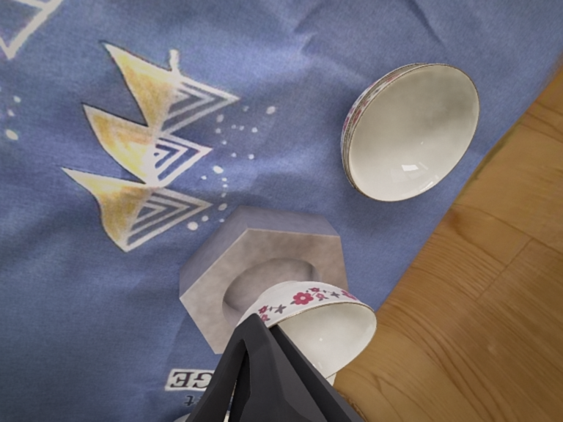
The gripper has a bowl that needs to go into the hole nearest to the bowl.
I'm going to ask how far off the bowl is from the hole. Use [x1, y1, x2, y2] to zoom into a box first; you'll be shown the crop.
[70, 90, 390, 410]
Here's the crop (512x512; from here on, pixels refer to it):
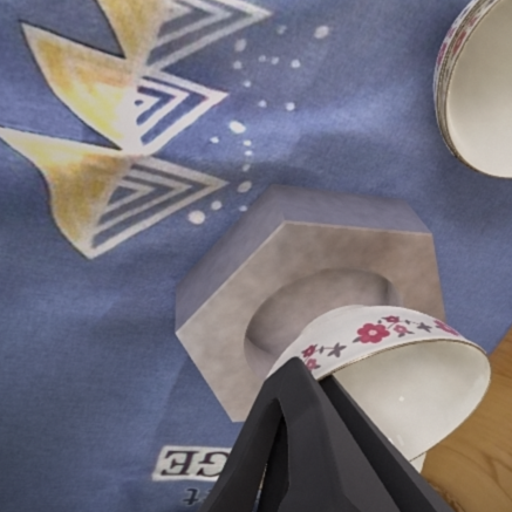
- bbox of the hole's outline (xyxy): [243, 267, 403, 391]
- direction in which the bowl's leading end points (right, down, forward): [-0.33, -0.58, 0.74]
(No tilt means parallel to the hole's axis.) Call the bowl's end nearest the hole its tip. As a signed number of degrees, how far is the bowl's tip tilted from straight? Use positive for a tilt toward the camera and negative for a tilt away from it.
+8°
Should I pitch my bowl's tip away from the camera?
Yes.
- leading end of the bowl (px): [339, 337]
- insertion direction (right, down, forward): [-0.28, -0.48, 0.83]
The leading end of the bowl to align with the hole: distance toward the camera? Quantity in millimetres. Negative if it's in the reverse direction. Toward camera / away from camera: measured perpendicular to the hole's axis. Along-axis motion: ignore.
-32.5
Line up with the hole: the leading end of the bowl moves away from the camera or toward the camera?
away
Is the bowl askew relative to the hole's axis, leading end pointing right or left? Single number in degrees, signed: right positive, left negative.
-1
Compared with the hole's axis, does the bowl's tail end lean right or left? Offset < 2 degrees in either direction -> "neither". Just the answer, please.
neither
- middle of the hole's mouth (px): [327, 333]
